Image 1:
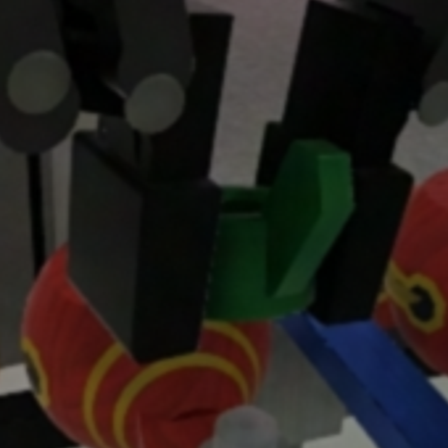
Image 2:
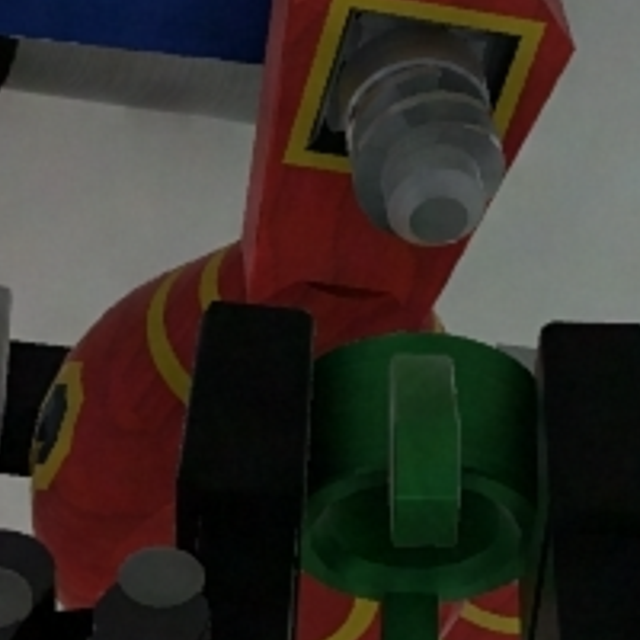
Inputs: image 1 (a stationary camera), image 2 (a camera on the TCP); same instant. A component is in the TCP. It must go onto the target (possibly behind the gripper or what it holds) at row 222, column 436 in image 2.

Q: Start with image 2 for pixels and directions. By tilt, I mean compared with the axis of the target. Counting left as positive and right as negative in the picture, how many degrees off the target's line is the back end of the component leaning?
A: 6°
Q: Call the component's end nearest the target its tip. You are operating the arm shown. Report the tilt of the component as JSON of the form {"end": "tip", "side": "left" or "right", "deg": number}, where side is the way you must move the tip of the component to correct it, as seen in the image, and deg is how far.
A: {"end": "tip", "side": "left", "deg": 6}
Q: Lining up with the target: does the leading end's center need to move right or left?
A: Right
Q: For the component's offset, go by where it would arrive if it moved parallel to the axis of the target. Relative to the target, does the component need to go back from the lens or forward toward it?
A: Forward toward the lens, 7 mm.
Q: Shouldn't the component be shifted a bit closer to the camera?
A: Yes
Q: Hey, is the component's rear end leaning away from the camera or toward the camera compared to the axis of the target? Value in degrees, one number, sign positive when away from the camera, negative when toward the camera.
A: 10
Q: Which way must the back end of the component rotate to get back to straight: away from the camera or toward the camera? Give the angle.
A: Toward the camera, 10°
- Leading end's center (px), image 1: (232, 297)
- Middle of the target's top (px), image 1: (246, 415)
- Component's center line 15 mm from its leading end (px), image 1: (234, 162)
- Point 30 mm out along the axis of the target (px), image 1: (266, 155)
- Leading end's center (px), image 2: (414, 403)
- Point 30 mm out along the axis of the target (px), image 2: (481, 538)
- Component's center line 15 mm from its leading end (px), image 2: (415, 590)
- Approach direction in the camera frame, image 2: [-0.06, -0.71, 0.71]
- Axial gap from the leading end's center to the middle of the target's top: 11 mm
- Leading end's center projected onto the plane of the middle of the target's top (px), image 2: (402, 300)
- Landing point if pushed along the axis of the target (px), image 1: (227, 377)
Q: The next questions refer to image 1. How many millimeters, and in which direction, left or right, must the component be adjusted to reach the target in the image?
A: 2 mm, right
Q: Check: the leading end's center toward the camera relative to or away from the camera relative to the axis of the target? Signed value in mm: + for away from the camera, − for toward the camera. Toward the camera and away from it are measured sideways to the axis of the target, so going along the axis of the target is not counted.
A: 7
